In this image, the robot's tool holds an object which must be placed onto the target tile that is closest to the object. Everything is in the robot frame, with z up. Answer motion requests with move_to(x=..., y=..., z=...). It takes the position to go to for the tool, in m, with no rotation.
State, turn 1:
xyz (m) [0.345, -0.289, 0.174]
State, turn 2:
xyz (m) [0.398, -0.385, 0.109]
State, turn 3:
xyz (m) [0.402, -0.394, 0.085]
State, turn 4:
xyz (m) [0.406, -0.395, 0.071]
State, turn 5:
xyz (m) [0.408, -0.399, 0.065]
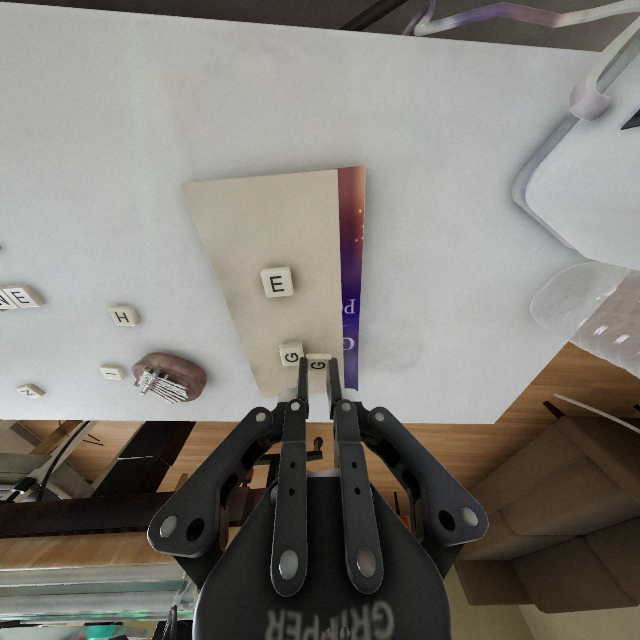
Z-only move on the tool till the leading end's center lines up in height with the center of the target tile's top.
move_to(x=0.408, y=-0.399, z=0.055)

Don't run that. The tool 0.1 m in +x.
move_to(x=0.508, y=-0.399, z=0.065)

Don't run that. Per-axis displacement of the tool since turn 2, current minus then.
[0.010, -0.014, -0.044]
